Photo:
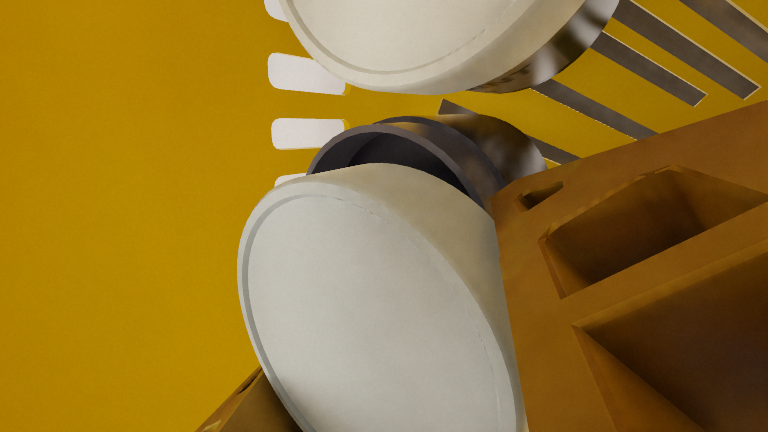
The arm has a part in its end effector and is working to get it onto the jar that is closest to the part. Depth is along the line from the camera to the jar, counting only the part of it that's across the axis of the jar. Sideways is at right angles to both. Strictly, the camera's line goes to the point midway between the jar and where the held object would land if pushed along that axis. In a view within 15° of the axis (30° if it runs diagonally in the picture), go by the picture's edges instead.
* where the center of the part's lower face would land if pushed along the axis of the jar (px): [407, 291]
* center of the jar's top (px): [378, 244]
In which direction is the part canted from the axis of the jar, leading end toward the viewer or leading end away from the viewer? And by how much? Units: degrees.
0°
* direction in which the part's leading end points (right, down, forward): [0.57, -0.25, 0.78]
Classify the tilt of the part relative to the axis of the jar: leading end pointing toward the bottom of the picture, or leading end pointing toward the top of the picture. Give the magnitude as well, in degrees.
down, 1°
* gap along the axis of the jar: 6.2 mm
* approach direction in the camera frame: [0.57, -0.26, 0.78]
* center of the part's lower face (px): [390, 305]
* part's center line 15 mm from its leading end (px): [336, 351]
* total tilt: 1°
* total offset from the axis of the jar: 11.4 mm
